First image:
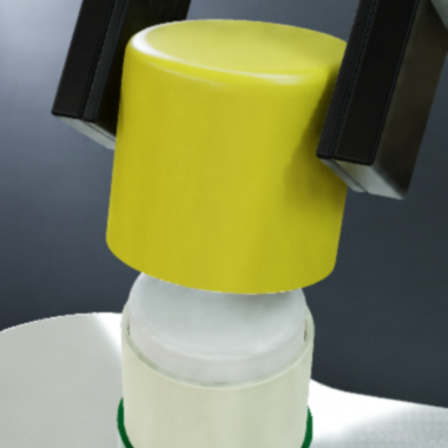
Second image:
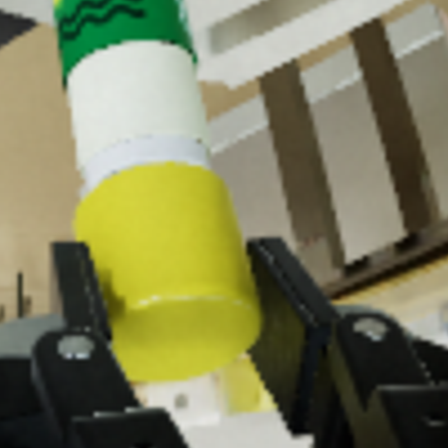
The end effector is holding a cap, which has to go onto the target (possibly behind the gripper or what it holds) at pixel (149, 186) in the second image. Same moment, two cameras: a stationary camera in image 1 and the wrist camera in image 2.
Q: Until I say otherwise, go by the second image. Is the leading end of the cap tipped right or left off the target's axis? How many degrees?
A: left, 3°
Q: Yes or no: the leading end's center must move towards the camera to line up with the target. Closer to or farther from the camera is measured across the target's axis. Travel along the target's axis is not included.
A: no
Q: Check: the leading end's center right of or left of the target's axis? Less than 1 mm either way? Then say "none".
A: none
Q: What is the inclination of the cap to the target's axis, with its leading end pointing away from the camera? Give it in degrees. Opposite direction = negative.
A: 18
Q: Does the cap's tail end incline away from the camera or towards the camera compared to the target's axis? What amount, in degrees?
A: towards, 18°
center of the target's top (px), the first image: (215, 296)
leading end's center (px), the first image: (218, 248)
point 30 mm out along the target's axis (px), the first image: (219, 122)
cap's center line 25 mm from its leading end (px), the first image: (240, 76)
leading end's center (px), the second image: (153, 215)
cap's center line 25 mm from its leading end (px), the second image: (175, 323)
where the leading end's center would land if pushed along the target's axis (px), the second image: (148, 182)
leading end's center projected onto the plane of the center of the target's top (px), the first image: (217, 285)
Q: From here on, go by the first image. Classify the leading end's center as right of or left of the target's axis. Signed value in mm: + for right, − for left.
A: 0
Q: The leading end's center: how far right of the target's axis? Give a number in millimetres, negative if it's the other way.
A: 0
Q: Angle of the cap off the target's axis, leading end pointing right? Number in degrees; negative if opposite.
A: -6
